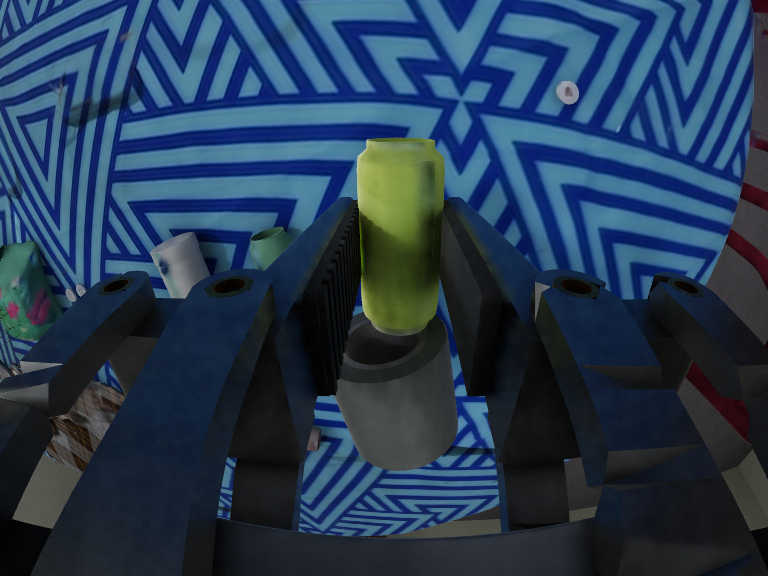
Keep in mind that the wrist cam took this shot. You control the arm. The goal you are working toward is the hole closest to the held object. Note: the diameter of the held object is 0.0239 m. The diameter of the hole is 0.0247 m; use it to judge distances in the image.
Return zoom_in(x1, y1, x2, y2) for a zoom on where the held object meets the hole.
zoom_in(180, 110, 530, 460)
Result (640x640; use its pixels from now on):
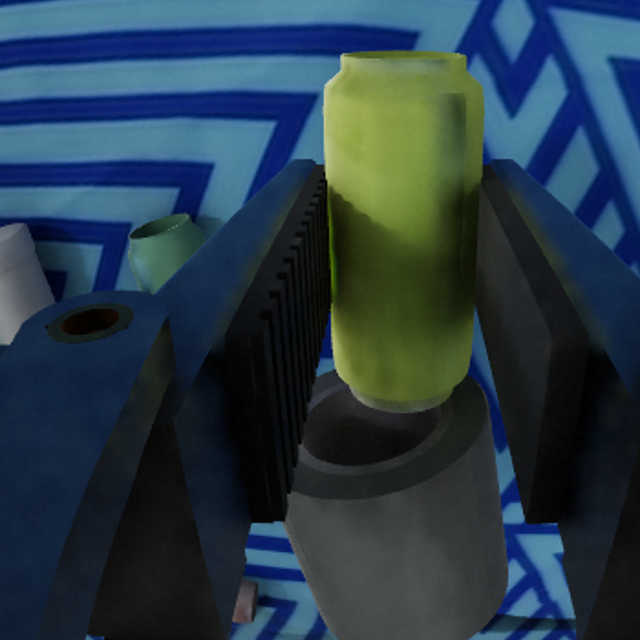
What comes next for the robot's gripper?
Swing the held object's back end 11° left, pivoting on its leading end. Shift the held object 0.0069 m left and 0.0046 m toward the camera. Then push it straight in.
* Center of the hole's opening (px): [369, 419]
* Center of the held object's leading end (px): [401, 383]
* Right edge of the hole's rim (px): [439, 402]
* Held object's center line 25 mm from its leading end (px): [403, 251]
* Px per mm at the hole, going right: 5.8
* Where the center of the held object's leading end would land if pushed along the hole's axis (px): [404, 395]
